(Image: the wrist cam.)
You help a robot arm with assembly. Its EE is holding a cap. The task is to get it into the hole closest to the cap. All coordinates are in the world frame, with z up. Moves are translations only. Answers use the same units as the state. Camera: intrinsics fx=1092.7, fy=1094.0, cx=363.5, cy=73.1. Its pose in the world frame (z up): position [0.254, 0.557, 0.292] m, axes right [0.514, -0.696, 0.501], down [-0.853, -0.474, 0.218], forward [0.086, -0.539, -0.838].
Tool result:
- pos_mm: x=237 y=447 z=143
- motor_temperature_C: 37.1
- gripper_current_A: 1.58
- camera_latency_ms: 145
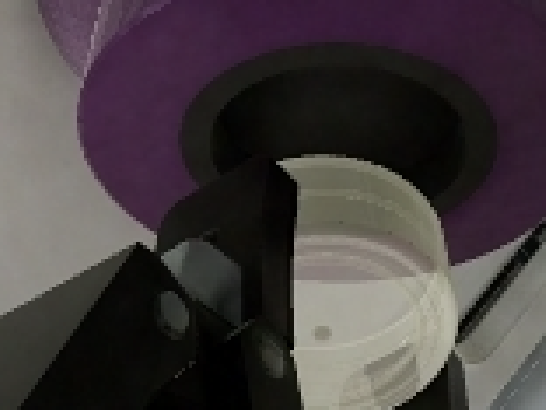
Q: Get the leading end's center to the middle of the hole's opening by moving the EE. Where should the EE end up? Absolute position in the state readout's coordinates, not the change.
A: x=255 y=445 z=129
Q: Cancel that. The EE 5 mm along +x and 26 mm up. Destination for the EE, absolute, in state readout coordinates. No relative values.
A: x=242 y=447 z=169
